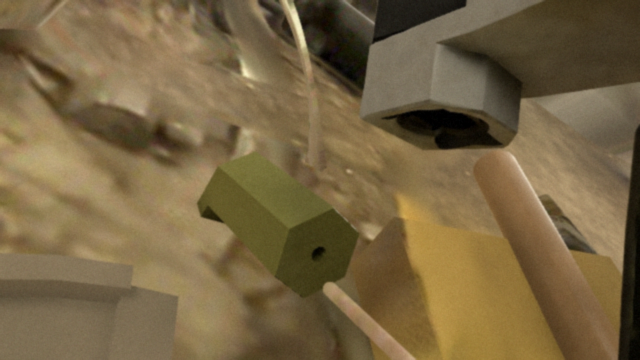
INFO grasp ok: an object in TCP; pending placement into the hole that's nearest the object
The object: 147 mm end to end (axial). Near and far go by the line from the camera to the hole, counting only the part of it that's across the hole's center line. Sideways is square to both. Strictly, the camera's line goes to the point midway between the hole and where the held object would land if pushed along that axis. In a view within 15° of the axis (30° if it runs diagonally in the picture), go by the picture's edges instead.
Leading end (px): (326, 285)
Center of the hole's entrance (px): (318, 254)
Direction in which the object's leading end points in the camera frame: [-0.56, -0.40, 0.73]
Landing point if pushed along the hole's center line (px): (310, 270)
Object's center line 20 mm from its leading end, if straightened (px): (369, 326)

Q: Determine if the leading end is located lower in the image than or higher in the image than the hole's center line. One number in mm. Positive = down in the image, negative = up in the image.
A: 5.0

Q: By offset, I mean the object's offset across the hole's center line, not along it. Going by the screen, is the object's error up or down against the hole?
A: The error is down on the screen.

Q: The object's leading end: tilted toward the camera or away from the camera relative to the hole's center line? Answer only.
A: Toward

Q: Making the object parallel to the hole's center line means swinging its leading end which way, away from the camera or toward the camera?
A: Away
